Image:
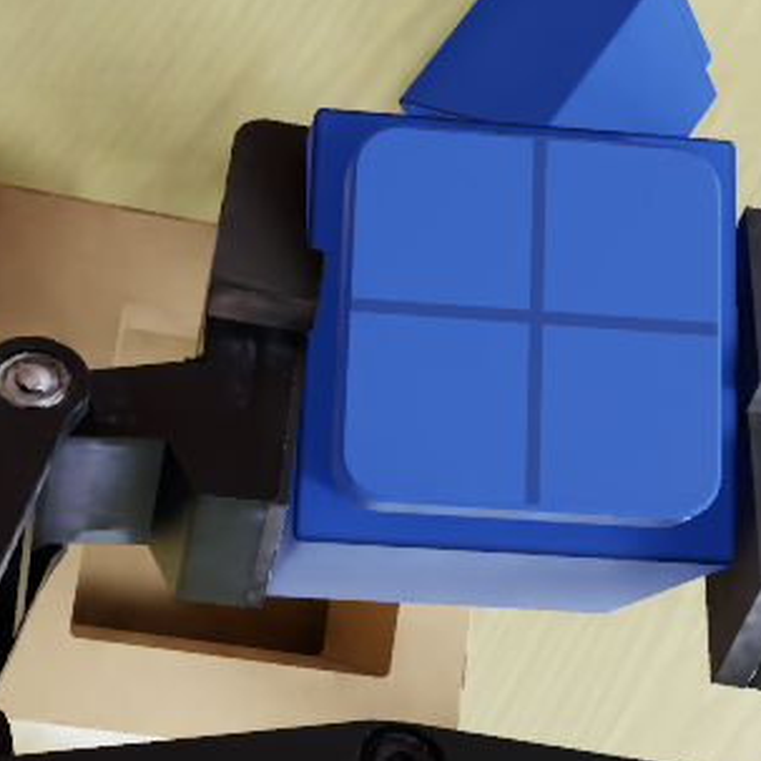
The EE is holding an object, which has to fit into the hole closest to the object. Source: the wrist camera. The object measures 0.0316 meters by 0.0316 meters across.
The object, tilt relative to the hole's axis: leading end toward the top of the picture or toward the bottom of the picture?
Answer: Down
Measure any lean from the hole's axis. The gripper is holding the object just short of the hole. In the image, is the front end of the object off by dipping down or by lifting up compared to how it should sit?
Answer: down
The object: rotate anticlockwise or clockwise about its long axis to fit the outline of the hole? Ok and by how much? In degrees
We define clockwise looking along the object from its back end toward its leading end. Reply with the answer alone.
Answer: Clockwise, 4°
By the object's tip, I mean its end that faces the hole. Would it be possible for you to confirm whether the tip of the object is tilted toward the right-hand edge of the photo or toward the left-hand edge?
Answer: It is tilted toward the right-hand edge.
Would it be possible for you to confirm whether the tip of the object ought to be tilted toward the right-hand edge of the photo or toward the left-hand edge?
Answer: It ought to be tilted toward the left-hand edge.
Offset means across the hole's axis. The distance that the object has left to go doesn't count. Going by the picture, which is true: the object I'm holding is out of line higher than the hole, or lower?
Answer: higher
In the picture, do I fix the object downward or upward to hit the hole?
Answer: Fix it downward in the picture.
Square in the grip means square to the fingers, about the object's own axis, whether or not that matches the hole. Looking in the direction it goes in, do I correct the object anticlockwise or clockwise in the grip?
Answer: clockwise
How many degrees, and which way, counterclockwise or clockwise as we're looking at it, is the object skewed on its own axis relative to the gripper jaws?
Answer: 6 degrees counterclockwise
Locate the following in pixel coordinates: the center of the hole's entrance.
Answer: [257, 492]
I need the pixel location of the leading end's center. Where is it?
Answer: [440, 424]
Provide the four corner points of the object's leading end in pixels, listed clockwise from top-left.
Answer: [272, 239], [617, 264], [613, 614], [252, 594]
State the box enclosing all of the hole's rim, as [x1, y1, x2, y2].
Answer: [68, 302, 434, 679]
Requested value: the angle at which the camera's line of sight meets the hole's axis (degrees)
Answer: 14°
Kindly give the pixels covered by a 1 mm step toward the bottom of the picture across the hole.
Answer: 9.9
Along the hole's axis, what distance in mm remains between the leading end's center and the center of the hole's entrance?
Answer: Unclear from nearly end-on: roughly 14 to 37 mm. A look from the side would help.
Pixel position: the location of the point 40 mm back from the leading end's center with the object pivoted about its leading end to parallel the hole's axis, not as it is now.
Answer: [622, 414]
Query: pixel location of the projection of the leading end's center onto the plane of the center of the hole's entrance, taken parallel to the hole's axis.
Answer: [336, 430]
